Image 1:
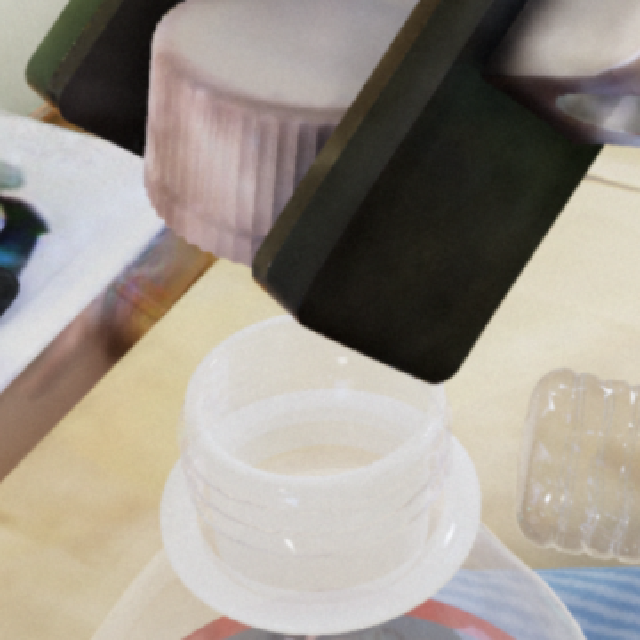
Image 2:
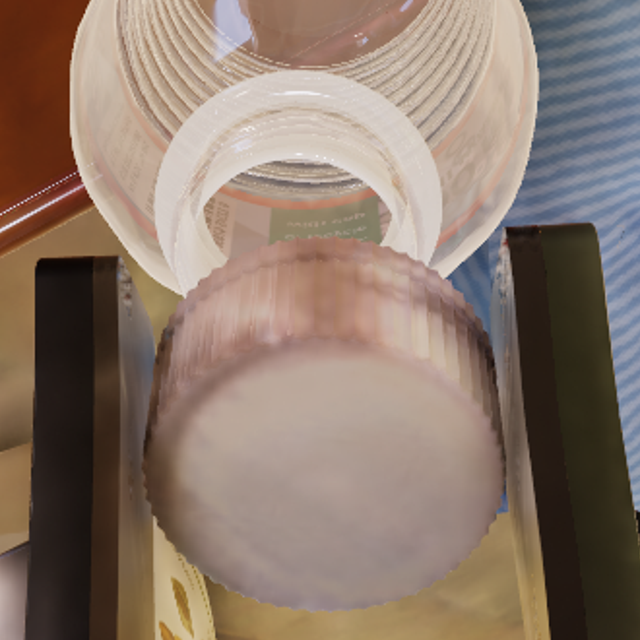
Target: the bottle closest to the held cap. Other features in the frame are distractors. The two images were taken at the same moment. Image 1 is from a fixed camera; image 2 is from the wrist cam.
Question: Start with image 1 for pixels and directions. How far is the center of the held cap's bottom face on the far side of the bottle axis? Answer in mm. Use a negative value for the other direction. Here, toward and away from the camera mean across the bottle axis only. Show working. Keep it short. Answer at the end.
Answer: Image 1: leading end at (311, 185), bottle at (314, 392)
Image 2: leading end at (323, 379), bottle at (295, 260)
Let g be the gap along the axis, d the offset away from image 1's camera, and s the offset to the right in image 1
s ≈ 1.1 mm
In image 1 it looks 18.4 mm out along the axis: 0.74 g + 0.67 d = 18.4
In image 2 it looks 2.9 mm across the axis (right is positive): 0.9 d - 0.44 s = 2.9
Solving: g = 21.5 mm, d = 3.8 mm
=> 3.8

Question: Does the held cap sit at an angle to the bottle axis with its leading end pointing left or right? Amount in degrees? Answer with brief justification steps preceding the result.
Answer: Leading end at (311, 185)
10 mm back along its center line: (319, 88)
If it were straight, that would be at (305, 92)
The difference has a component of 14.7 px right
At about 11.37 px/mm, that's 14.7 / 11.37 = 1.3 mm
Its back end leans asin(1.3 / 10) = 7° that way, so its leading end points left
=> 7 deg left

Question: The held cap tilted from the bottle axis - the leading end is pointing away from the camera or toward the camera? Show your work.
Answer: Leading end at (311, 185)
10 mm back along its center line: (319, 88)
If it were straight, that would be at (305, 92)
The difference has a component of 3.7 px away from the camera
At about 5.9 px/mm, that's 3.7 / 5.9 = 0.6 mm
Its back end leans asin(0.6 / 10) = 3° that way, so its leading end points toward the camera
=> toward
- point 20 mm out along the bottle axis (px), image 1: (301, 222)
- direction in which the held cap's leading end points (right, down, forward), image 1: [-0.10, 0.90, 0.43]
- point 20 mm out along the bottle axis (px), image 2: (291, 344)
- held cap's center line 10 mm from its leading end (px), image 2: (322, 448)
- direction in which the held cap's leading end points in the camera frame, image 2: [0.06, -0.53, 0.85]
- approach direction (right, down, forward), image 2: [0.06, -0.40, 0.91]
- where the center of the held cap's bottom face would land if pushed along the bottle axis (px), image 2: (322, 285)
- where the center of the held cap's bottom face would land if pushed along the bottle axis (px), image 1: (324, 365)

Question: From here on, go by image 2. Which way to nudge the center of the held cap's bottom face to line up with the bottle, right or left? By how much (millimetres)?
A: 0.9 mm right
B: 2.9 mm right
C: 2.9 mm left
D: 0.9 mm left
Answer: C

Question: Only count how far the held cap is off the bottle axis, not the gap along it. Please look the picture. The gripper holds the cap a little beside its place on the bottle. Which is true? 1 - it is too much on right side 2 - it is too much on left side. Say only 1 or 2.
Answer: 1
